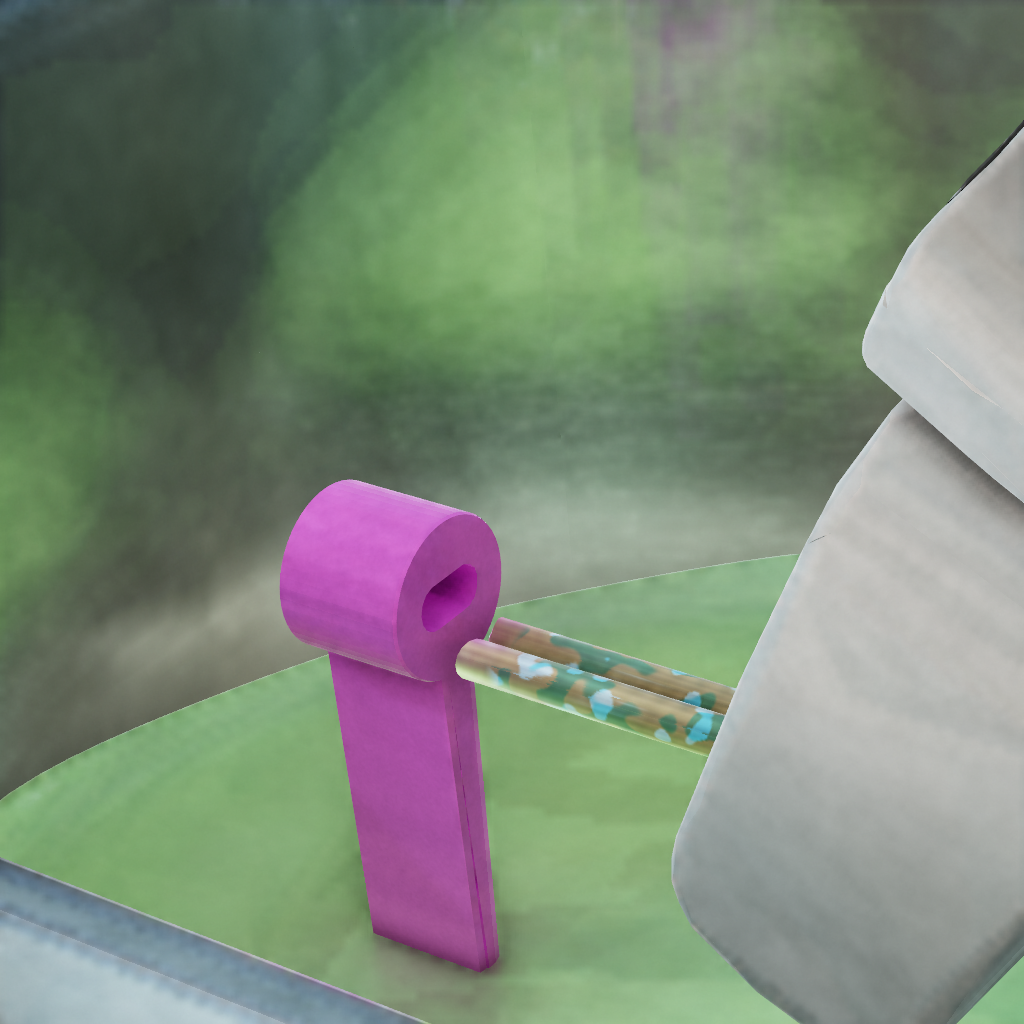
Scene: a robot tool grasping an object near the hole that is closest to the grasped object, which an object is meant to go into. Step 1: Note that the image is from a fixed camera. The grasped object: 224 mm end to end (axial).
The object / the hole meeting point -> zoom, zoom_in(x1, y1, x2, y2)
zoom_in(290, 430, 720, 860)
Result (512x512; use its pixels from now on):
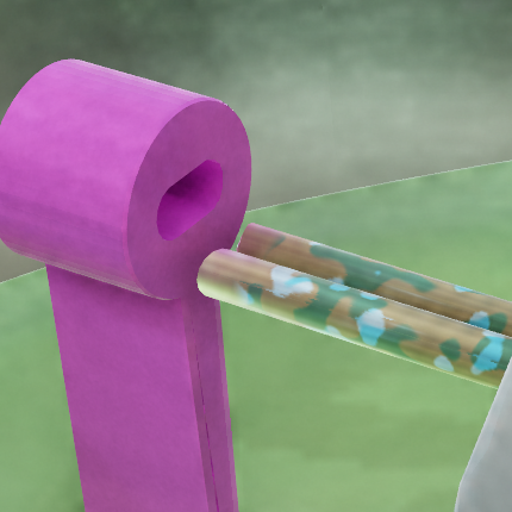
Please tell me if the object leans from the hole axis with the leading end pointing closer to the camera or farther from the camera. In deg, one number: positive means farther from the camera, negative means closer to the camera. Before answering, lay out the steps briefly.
If it were straight, the object would be seen about 56° from end-on
It's seen about 56° from end-on
Its rear end leans 56 - 56 = 0°
=> 0
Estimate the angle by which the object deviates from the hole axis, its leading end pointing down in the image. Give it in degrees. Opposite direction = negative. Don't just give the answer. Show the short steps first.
Leading end at (224,257)
30 mm back along its center line: (406,314)
If it were straight, that would be at (407,314)
The difference has a component of 0.6 px down in the image
At about 7.66 px/mm, that's 0.6 / 7.66 = 0.1 mm
Its rear end leans asin(0.1 / 30) = 0° that way
=> 0
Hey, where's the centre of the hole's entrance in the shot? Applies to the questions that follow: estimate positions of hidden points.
(190,199)
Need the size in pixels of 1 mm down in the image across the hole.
7.4
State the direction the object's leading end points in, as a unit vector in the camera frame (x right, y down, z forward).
[-0.80, -0.23, 0.56]
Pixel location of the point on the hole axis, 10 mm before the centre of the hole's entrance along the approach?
(249,217)
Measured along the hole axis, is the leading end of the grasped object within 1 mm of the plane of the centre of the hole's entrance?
No
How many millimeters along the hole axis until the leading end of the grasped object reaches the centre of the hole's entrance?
7.6 mm
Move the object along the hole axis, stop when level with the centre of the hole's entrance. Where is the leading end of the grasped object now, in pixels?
(179,243)
